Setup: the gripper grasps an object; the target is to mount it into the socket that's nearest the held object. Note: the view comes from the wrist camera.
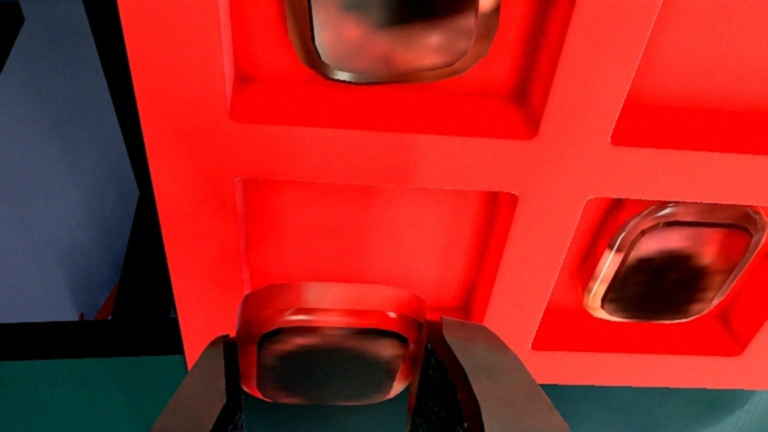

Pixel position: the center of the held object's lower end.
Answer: (329, 323)
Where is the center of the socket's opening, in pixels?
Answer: (370, 275)
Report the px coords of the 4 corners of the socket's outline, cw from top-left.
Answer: (234, 178), (528, 192), (474, 349), (241, 343)
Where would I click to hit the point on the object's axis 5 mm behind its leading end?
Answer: (329, 348)
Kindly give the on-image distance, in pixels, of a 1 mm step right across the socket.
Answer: 4.9
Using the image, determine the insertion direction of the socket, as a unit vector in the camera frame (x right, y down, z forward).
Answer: [-0.04, -0.74, 0.67]
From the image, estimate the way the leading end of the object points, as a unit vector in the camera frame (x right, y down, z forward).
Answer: [-0.03, -0.83, 0.55]
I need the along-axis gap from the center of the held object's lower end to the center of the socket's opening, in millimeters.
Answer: 16.0
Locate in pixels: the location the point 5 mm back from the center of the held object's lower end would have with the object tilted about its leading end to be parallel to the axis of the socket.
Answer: (329, 346)
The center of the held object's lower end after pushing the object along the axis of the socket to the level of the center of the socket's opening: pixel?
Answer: (330, 255)
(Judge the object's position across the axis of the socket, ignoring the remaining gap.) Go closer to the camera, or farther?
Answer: Farther.
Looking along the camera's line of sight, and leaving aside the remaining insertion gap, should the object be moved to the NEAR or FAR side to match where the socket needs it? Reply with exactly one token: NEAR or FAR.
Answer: FAR
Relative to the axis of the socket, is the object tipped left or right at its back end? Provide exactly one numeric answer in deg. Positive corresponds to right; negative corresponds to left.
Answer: -0.1
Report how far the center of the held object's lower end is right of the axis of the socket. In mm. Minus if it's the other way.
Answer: -7.9
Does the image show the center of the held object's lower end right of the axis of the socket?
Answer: No
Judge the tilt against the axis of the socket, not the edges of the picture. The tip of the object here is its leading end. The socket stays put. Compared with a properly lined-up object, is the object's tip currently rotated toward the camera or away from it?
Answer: The tip is rotated 8.8° toward the camera.
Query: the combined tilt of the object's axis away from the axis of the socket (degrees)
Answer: 8.8
